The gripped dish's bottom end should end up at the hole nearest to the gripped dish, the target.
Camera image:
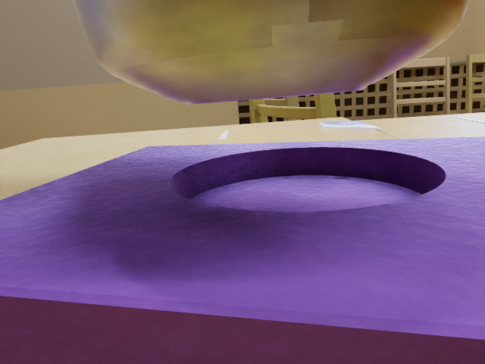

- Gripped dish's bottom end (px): [273, 97]
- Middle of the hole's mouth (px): [299, 169]
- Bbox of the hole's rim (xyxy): [169, 147, 445, 211]
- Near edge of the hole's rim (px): [306, 213]
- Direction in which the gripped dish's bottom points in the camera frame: [0.09, 0.96, 0.25]
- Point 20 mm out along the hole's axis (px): [297, 108]
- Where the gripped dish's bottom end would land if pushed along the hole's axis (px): [277, 188]

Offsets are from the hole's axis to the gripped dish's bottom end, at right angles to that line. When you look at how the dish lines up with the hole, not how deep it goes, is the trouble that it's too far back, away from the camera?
No

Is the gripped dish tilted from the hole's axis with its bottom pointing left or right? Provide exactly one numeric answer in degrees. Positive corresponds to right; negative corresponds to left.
+1.5

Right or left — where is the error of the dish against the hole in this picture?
Left
